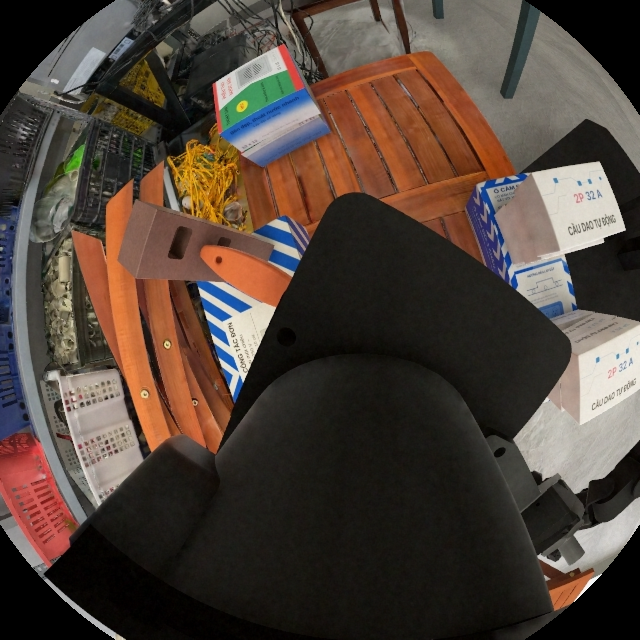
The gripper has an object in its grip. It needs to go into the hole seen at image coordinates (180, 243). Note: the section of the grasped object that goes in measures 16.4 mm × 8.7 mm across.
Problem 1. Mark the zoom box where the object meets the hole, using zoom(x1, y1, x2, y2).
zoom(150, 180, 300, 330)
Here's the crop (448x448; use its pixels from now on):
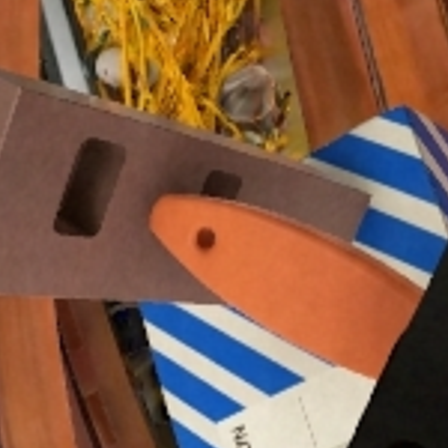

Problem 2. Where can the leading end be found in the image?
(159, 209)

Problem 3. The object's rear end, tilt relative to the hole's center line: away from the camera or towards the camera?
away

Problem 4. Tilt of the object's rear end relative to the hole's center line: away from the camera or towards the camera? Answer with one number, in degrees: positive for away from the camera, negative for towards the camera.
14.8

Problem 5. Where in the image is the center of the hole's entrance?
(90, 189)

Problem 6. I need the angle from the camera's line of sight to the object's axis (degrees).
59.4 degrees

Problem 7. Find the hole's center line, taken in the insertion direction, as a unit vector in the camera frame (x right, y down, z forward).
[-0.83, -0.48, 0.27]

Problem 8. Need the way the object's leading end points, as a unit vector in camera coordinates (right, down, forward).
[-0.88, -0.47, 0.02]

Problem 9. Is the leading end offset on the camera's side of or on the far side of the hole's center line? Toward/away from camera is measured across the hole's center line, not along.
far side

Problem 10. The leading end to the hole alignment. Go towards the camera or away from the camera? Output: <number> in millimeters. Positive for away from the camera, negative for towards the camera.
-18.0

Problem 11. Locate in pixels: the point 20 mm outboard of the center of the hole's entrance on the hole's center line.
(147, 223)

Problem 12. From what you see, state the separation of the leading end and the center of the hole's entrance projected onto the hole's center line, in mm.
2.7 mm
